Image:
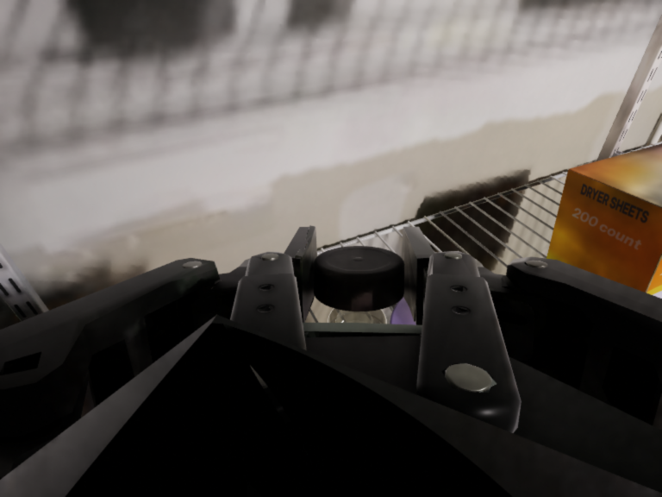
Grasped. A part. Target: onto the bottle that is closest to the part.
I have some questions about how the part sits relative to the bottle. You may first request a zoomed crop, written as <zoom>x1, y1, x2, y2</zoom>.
<zoom>230, 220, 480, 470</zoom>
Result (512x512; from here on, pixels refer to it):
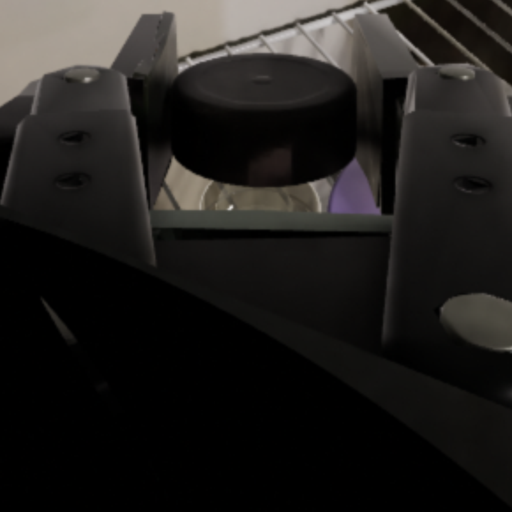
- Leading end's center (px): [262, 145]
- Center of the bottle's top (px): [260, 204]
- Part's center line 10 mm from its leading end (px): [262, 88]
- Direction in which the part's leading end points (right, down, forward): [0.02, 0.95, 0.32]

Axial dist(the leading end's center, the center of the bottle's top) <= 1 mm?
No
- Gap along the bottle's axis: 31 mm
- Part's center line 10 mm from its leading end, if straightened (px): [263, 101]
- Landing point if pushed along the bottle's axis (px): [260, 259]

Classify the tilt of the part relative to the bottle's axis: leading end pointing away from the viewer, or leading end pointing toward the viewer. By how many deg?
22° toward

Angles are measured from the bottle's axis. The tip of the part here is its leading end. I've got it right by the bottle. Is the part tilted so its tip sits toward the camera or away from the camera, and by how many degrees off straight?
Tip toward the camera, 22°

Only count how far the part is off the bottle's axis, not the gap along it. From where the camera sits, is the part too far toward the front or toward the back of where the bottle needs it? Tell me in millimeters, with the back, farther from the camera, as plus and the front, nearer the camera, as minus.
-13 mm

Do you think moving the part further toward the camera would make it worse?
Yes
